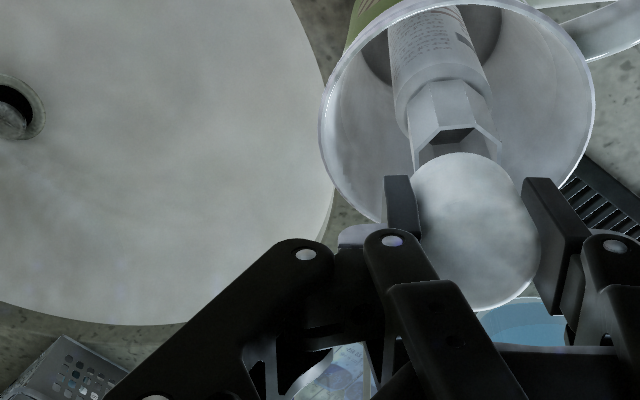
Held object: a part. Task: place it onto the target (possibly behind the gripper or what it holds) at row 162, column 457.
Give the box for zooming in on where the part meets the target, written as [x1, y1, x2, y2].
[310, 80, 620, 390]
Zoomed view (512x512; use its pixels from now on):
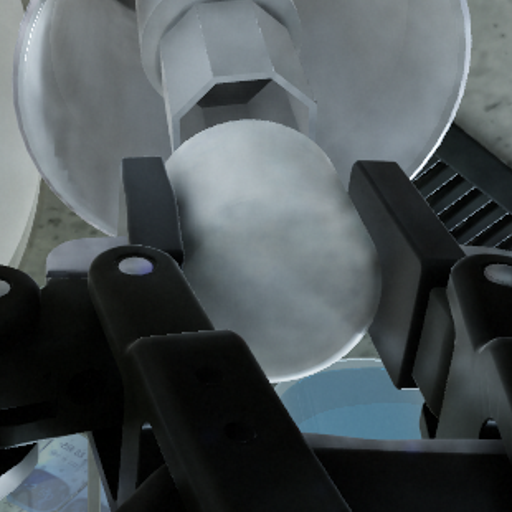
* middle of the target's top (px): (243, 135)
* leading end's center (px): (242, 204)
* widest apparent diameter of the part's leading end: 190 px
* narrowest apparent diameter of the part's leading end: 166 px
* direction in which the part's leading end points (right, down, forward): [0.07, -0.40, 0.91]
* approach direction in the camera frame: [0.05, -0.58, 0.81]
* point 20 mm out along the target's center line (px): (260, 196)
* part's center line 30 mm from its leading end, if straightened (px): (269, 315)
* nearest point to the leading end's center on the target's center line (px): (255, 177)
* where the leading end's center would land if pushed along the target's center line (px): (232, 161)
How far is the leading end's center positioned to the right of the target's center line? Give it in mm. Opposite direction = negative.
-3.3
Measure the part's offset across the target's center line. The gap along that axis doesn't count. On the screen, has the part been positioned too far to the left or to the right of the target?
It has been positioned too far to the left.
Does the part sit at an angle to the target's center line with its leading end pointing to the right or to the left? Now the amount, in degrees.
left, 3°
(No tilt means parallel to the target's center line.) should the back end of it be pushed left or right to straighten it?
left
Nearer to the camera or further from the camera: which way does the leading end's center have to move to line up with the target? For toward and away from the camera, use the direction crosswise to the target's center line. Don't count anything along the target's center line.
nearer
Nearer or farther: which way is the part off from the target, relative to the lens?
Farther
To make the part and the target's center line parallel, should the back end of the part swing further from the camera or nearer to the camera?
further
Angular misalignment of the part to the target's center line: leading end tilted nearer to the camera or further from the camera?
further
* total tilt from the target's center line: 12°
